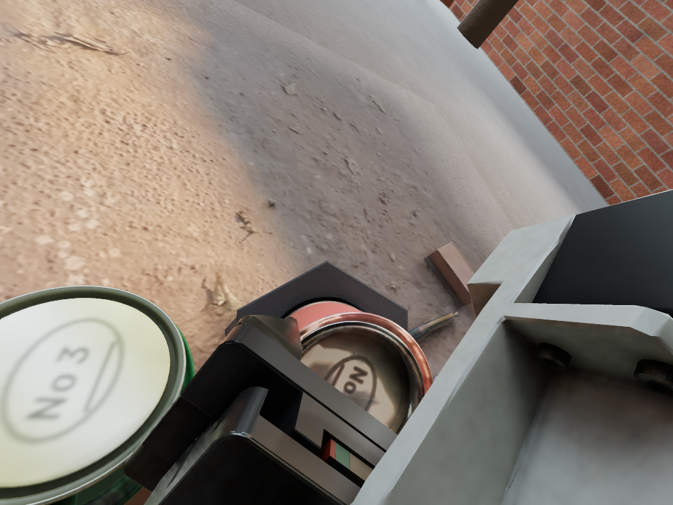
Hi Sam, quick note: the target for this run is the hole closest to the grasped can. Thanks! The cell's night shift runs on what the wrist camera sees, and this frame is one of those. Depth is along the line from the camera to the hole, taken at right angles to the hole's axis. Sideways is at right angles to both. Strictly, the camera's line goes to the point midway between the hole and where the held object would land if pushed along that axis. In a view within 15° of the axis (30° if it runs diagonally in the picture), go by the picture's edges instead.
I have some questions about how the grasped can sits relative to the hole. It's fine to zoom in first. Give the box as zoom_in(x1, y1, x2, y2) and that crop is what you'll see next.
zoom_in(190, 220, 450, 480)
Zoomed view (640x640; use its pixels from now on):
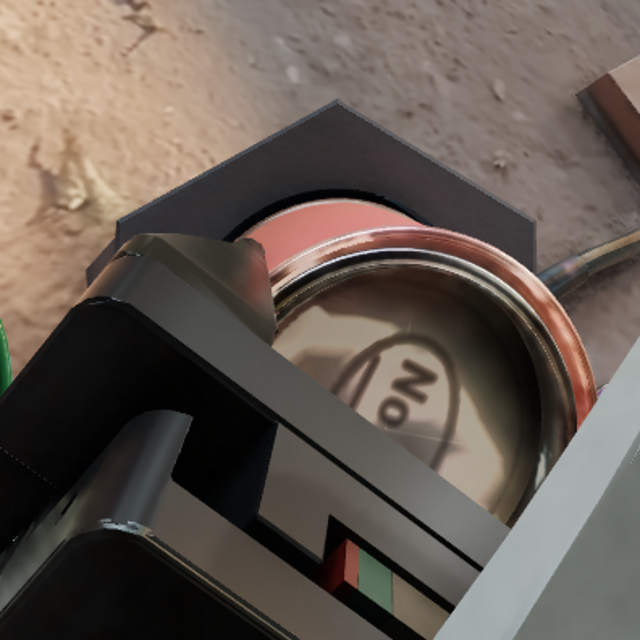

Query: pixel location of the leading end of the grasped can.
[334, 350]

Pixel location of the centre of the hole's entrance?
[333, 347]

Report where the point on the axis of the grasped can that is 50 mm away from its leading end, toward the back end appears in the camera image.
[374, 423]

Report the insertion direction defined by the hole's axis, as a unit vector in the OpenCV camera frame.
[-0.15, 0.12, 0.98]

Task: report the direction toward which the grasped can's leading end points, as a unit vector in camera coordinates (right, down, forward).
[-0.19, 0.08, 0.98]

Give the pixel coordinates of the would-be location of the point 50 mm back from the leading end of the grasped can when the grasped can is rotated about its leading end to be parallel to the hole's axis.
[364, 415]

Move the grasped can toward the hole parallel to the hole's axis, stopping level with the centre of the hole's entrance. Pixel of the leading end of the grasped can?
[332, 346]

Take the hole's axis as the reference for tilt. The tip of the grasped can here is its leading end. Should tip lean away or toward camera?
away

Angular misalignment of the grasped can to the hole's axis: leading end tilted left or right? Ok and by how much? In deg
left, 1.2°
